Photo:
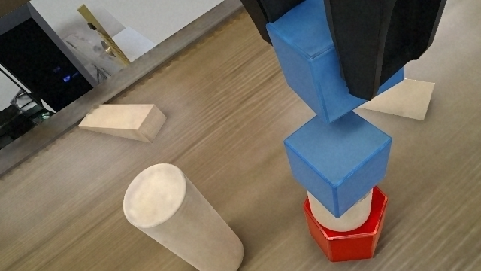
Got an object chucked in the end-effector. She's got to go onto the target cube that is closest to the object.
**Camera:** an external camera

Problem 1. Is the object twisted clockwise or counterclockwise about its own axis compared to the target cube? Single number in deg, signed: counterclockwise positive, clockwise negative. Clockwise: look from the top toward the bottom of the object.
-11
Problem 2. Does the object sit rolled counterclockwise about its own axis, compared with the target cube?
no
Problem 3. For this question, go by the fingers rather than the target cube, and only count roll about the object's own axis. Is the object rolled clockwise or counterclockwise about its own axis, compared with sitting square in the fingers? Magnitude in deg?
clockwise, 11°
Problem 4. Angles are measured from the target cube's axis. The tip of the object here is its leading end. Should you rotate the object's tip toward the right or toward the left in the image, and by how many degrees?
Toward the left, 7°
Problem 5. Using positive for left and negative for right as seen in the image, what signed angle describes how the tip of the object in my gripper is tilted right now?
-7°
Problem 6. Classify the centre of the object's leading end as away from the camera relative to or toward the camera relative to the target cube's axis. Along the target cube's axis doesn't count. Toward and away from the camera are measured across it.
away
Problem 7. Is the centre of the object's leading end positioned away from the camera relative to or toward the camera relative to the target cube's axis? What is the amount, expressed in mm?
away, 17 mm
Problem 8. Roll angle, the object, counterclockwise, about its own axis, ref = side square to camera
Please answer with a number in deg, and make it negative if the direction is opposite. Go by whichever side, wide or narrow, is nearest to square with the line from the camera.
+27
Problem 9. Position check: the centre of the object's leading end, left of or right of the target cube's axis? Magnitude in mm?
right, 3 mm
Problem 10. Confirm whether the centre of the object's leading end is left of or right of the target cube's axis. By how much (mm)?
right, 3 mm
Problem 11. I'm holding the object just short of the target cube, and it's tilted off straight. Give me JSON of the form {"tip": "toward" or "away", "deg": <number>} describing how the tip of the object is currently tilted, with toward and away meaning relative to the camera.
{"tip": "toward", "deg": 3}
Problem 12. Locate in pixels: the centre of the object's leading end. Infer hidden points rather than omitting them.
(340, 82)
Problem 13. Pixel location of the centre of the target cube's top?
(335, 139)
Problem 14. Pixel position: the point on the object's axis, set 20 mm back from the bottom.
(331, 37)
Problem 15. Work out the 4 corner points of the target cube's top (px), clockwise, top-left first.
(281, 140), (336, 98), (395, 138), (334, 188)
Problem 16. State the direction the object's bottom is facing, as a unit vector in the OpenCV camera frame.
[0.37, 0.61, 0.70]
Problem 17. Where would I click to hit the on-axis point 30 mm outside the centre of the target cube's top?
(332, 81)
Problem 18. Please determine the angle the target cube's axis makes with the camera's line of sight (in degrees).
35°
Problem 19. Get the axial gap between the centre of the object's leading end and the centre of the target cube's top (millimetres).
12 mm
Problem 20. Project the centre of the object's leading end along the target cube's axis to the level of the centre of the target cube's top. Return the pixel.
(341, 104)
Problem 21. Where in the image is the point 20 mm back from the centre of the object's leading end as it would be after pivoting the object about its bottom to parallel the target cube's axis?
(339, 37)
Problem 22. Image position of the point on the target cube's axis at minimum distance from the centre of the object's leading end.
(334, 118)
